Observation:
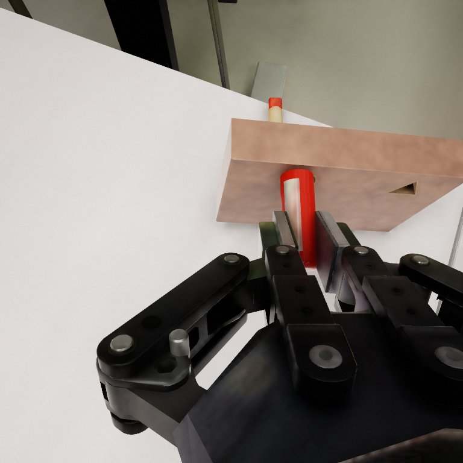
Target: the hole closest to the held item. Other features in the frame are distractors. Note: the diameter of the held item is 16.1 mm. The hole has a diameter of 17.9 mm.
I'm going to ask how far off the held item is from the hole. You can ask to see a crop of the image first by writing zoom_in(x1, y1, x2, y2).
zoom_in(180, 110, 360, 290)
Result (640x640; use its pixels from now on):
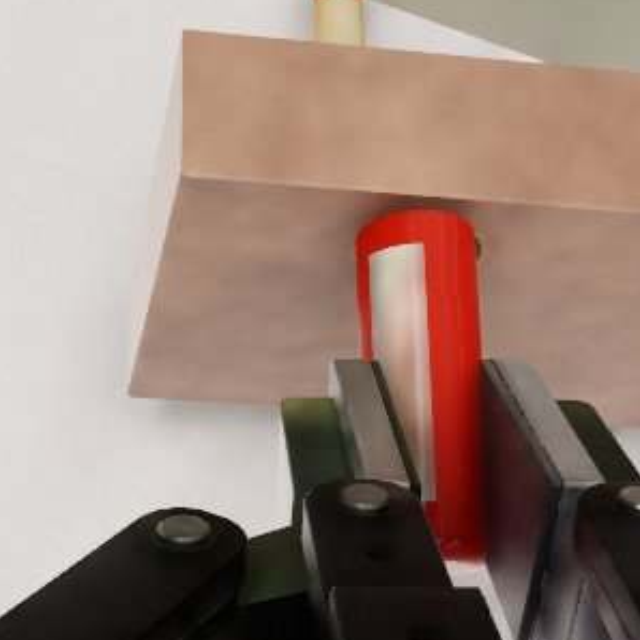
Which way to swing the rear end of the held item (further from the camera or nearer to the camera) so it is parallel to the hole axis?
Nearer
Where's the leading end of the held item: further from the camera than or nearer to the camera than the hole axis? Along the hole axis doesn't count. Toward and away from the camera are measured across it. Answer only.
Nearer
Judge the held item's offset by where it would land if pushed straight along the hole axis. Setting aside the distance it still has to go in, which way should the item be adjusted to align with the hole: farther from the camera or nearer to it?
Farther
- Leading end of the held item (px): x=414, y=235
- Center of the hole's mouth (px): x=417, y=255
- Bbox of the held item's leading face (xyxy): [355, 208, 473, 260]
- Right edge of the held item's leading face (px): x=474, y=231
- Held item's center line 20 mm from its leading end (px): x=421, y=372
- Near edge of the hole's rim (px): x=416, y=223
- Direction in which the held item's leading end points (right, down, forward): [0.01, -0.96, 0.29]
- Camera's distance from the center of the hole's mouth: 18.8 cm
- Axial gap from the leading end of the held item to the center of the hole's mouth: 2 mm
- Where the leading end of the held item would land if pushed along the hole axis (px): x=413, y=225
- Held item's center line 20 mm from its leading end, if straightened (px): x=422, y=368
